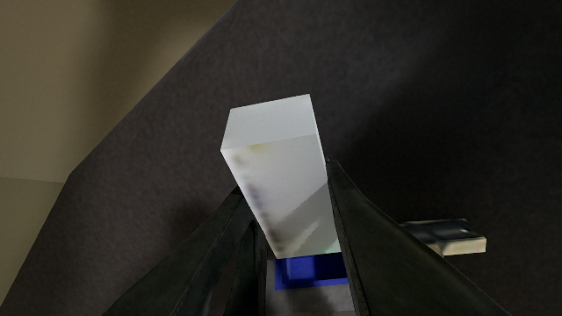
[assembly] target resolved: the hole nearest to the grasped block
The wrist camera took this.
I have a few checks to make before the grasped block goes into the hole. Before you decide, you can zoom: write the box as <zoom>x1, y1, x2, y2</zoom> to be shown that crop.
<zoom>210, 16, 510, 316</zoom>
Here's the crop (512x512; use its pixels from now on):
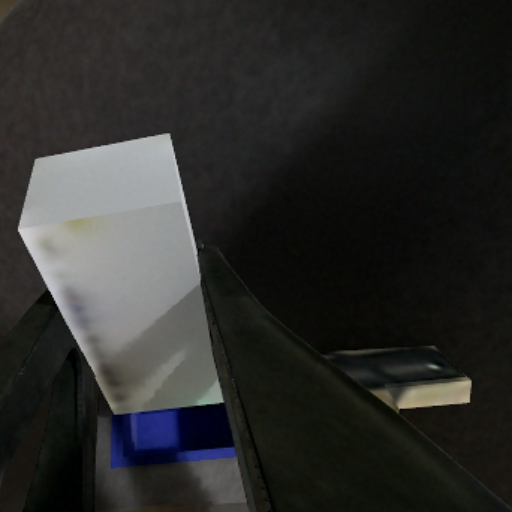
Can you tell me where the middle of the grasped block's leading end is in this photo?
[167, 368]
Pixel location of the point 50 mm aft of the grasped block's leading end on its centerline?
[133, 237]
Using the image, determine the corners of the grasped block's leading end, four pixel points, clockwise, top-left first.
[114, 340], [214, 326], [229, 401], [114, 414]
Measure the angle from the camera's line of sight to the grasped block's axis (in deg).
33°
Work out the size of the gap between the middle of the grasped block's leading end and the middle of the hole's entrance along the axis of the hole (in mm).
15.6 mm
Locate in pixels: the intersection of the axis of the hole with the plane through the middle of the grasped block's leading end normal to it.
[167, 380]
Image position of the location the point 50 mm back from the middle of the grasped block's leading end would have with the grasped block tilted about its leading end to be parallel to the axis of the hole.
[131, 232]
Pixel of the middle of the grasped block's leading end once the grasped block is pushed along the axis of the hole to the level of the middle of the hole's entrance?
[174, 398]
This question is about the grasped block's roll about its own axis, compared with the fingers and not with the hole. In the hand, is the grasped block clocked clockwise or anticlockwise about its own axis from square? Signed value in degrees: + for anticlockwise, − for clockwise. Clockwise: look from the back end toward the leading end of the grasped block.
0
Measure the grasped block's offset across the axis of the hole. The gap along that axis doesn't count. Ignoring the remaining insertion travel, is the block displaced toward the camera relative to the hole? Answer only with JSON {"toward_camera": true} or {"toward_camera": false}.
{"toward_camera": false}
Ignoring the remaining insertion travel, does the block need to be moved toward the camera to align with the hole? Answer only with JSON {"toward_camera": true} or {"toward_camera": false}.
{"toward_camera": true}
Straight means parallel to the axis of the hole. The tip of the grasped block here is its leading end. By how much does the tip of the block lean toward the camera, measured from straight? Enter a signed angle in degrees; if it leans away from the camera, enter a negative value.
-2°
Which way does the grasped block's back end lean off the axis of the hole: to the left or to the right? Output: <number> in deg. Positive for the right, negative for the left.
0
